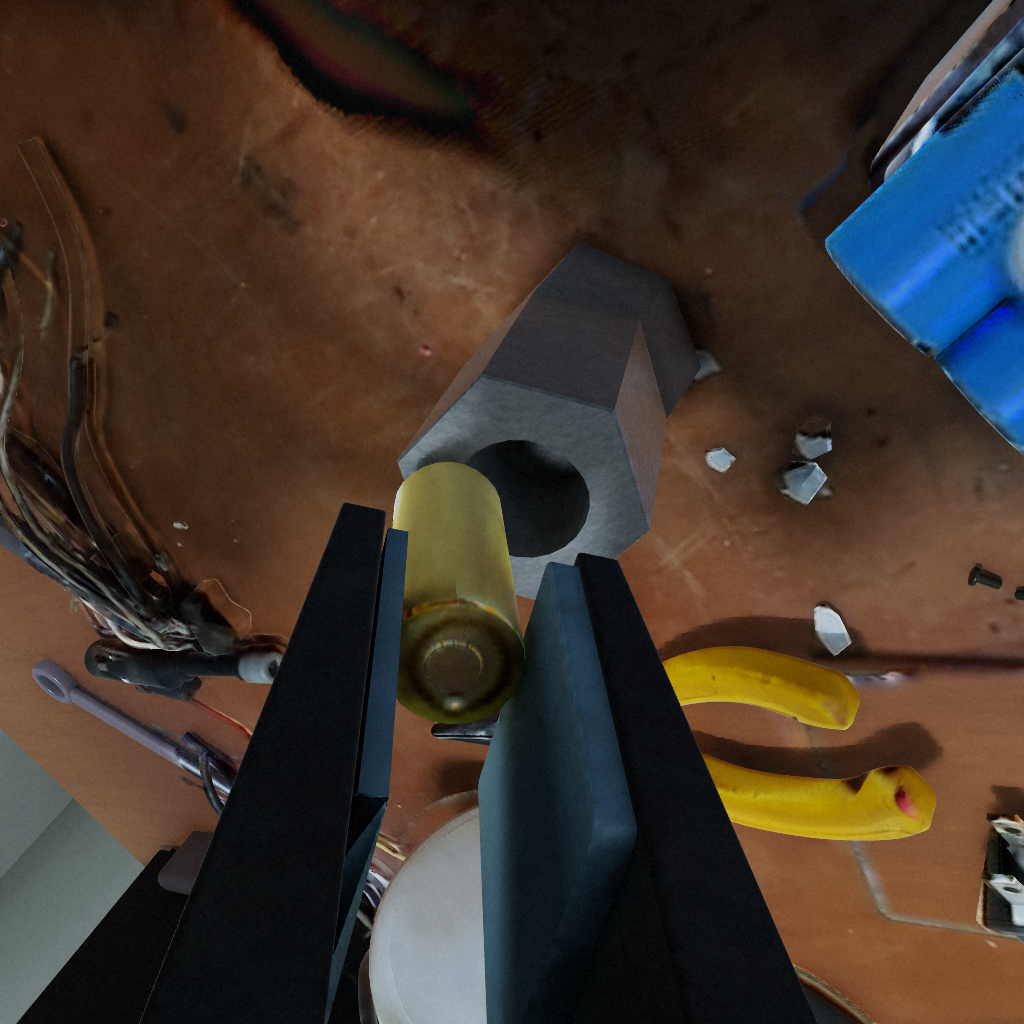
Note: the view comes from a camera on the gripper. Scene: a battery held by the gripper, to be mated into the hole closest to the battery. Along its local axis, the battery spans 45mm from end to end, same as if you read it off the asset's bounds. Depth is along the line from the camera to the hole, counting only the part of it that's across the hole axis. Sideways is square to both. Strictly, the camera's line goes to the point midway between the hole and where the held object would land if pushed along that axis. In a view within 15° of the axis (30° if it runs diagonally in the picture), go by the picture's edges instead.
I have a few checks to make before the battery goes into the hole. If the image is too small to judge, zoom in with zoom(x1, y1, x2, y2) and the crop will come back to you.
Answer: zoom(210, 320, 670, 780)
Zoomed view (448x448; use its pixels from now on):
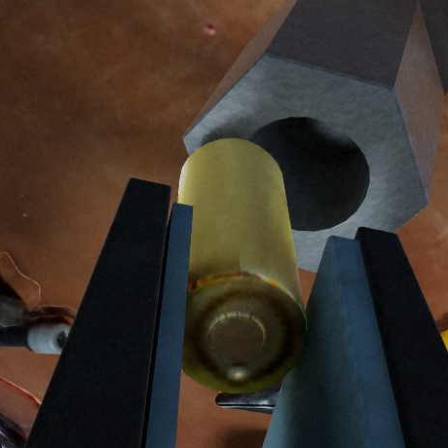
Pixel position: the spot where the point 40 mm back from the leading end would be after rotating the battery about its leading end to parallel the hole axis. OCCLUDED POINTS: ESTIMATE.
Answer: [143, 341]
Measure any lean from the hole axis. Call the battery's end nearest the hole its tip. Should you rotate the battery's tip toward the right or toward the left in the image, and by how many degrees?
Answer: Toward the right, 11°
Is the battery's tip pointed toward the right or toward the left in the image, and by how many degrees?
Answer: Toward the left, 11°
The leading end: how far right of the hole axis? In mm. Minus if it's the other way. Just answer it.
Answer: -9
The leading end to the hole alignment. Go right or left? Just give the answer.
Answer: Right
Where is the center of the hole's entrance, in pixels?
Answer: [303, 172]
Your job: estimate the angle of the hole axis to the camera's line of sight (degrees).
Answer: 27°
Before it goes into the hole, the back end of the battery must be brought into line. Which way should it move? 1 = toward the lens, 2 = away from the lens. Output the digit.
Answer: 2
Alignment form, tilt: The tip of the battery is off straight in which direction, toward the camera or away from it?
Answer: The tip is off straight by 11° away from the camera.
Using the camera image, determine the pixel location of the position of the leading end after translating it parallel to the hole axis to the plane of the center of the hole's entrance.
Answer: [238, 167]
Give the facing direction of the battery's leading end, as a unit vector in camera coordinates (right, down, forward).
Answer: [-0.07, -0.35, 0.93]
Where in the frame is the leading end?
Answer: [231, 180]
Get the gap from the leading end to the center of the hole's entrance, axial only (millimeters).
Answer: 4 mm
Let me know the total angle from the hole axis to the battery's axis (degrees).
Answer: 15°
